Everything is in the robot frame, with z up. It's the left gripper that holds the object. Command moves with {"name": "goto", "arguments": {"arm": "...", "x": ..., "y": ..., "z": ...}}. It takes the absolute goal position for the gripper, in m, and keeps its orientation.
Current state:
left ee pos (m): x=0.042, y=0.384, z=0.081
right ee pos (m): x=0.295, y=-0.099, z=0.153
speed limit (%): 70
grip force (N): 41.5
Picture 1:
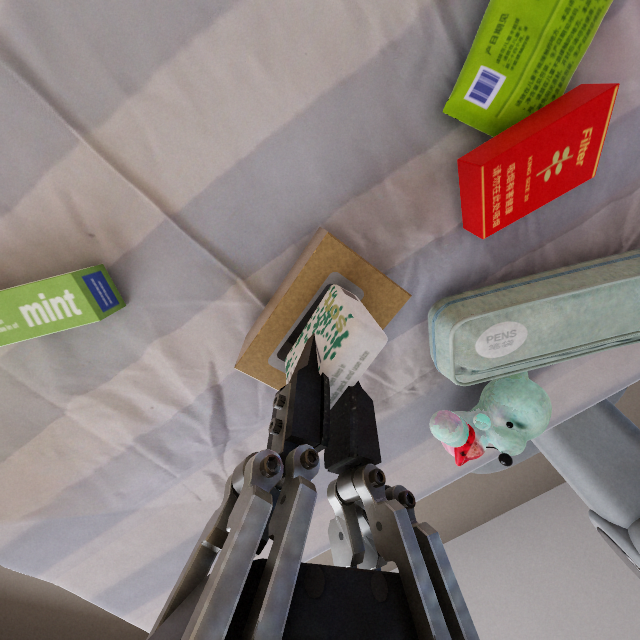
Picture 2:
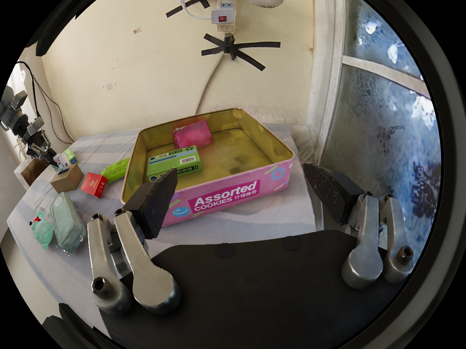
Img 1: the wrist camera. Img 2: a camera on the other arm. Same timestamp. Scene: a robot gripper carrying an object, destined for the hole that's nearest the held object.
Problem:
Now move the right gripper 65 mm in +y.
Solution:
{"name": "goto", "arguments": {"arm": "right", "x": 0.295, "y": -0.034, "z": 0.153}}
